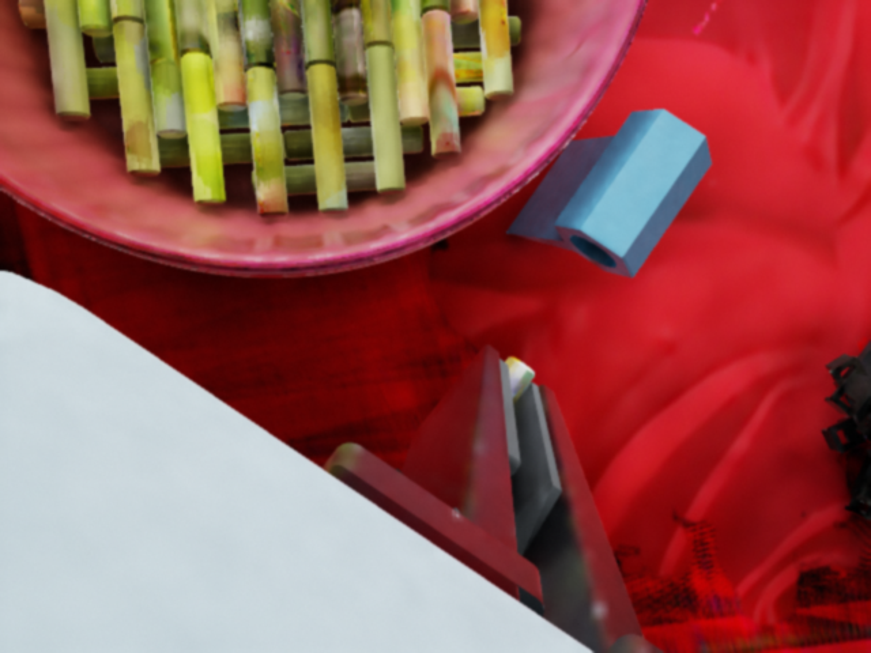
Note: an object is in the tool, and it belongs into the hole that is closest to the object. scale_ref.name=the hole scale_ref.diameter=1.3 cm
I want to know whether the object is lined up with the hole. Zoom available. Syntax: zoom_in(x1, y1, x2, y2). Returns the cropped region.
zoom_in(450, 190, 660, 400)
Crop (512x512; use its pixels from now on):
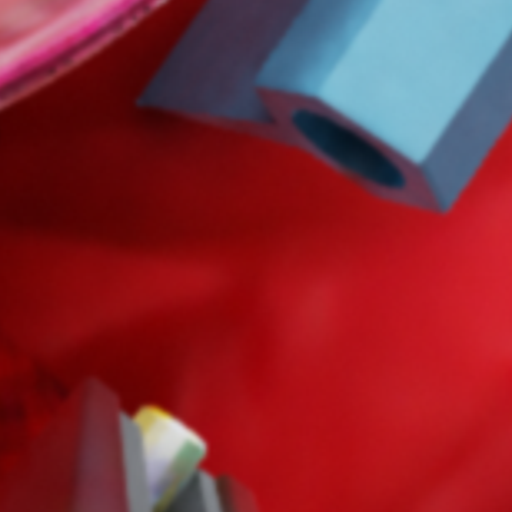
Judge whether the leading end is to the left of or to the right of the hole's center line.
Right
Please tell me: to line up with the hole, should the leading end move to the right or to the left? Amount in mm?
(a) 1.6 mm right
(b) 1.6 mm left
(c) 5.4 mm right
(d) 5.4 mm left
b
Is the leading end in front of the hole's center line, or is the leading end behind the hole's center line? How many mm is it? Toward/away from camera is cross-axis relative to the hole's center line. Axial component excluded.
Behind, 2.7 mm
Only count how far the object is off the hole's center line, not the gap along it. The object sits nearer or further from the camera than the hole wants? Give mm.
Further, 2.7 mm.
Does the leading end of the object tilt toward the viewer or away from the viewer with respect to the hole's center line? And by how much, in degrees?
Toward, 1°
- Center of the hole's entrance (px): (347, 149)
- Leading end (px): (178, 424)
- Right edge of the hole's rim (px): (405, 187)
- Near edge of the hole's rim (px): (357, 134)
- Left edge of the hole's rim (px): (290, 112)
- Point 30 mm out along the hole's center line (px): (170, 405)
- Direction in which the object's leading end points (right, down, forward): [0.58, -0.81, 0.02]
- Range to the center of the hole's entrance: 17.1 cm
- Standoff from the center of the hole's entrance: 30.8 mm
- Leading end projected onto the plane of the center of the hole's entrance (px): (357, 164)
